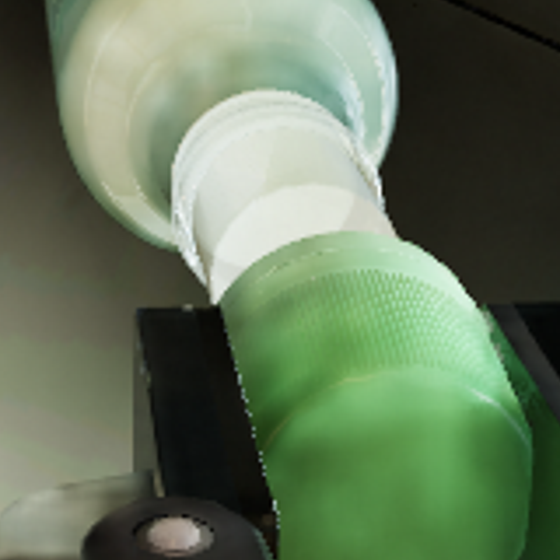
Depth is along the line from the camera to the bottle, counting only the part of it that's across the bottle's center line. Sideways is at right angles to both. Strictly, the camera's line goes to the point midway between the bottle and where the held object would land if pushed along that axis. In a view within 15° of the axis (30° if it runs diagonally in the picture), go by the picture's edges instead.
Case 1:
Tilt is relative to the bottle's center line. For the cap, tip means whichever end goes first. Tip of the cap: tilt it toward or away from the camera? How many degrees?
Away, 6.7°
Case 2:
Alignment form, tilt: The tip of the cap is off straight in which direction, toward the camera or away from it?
The tip is off straight by 6.7° toward the camera.
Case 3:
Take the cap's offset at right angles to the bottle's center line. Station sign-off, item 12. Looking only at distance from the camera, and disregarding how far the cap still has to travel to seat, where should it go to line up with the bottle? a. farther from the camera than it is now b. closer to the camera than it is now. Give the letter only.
a
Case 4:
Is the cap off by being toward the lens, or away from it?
Toward the lens, 6.5 mm.
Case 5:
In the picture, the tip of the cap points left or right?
right
